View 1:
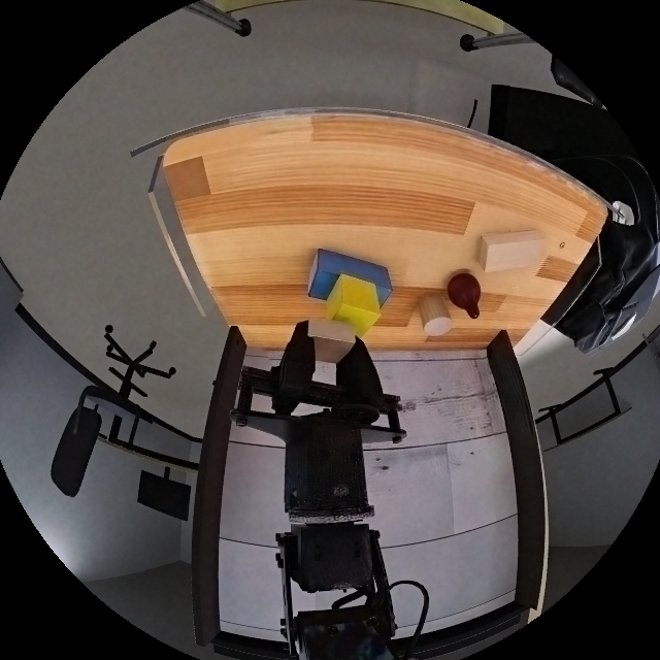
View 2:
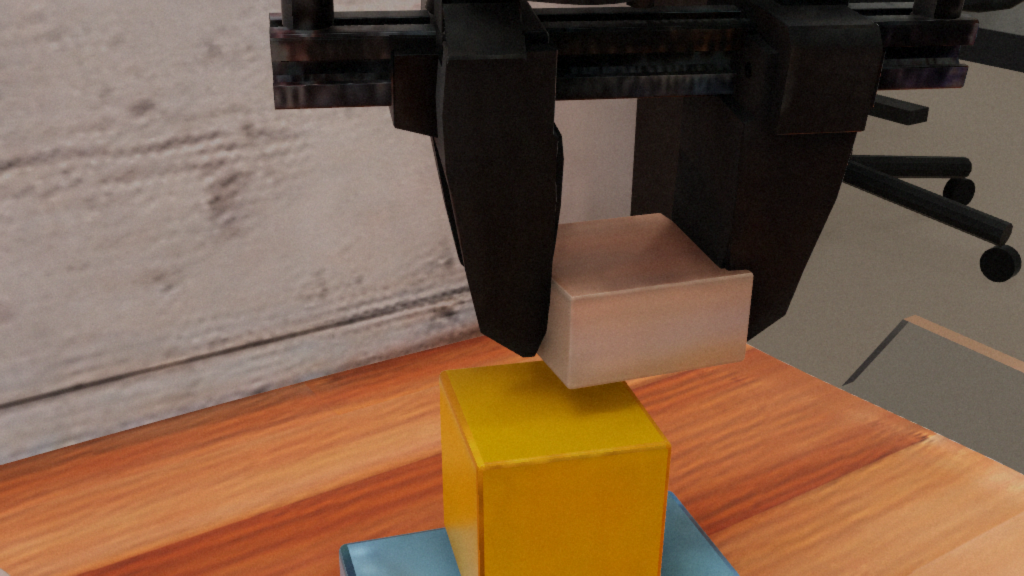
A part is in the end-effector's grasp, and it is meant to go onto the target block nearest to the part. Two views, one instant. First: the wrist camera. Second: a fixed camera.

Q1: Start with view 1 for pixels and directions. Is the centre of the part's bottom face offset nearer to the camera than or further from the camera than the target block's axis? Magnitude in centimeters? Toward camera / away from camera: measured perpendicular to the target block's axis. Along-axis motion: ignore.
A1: Further, 0.45 cm
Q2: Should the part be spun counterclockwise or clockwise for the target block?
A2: Clockwise
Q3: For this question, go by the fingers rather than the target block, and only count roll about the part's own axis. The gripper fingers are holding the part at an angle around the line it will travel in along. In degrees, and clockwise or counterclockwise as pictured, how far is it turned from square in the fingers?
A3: 9.5 degrees, counterclockwise
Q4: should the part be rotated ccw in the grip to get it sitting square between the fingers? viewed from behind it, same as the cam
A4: no
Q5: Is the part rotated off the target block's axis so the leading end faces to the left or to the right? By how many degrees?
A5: Right, 0.6 degrees
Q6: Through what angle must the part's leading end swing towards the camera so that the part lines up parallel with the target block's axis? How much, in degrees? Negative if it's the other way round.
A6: -1.0
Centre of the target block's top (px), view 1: [352, 323]
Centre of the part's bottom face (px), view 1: [327, 332]
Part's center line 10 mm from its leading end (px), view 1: [326, 345]
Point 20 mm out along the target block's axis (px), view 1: [353, 348]
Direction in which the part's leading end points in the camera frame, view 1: [0.02, -0.81, 0.58]
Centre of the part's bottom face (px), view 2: [616, 336]
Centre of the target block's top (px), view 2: [548, 403]
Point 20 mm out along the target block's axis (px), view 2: [552, 280]
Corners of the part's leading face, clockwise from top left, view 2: [497, 313], [656, 292], [746, 362], [567, 391]
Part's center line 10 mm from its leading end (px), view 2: [619, 278]
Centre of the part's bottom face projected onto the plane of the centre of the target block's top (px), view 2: [614, 362]
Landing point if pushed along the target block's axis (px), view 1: [327, 327]
